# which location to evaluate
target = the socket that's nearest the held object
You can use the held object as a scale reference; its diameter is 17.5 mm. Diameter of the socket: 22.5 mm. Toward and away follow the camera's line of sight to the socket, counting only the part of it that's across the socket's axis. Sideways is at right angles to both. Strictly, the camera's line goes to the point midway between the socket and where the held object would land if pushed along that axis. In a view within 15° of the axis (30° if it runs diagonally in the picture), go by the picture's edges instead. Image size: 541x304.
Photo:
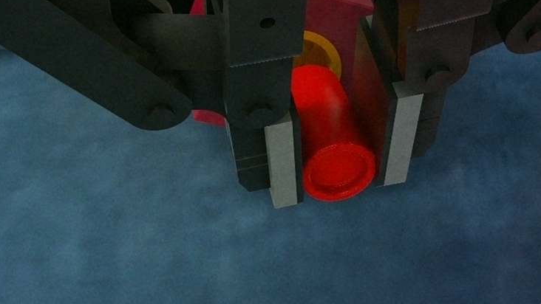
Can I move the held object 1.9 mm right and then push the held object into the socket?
No. That move goes the wrong way. Tilt the held object's rear end 4° to the near side, pivoting on its leading end. Move the held object 1.9 mm left. Then guide it straight in.
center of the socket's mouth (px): [290, 76]
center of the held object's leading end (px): [305, 92]
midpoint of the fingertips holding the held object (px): [328, 145]
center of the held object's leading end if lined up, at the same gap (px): [298, 94]
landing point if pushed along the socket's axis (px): [297, 74]
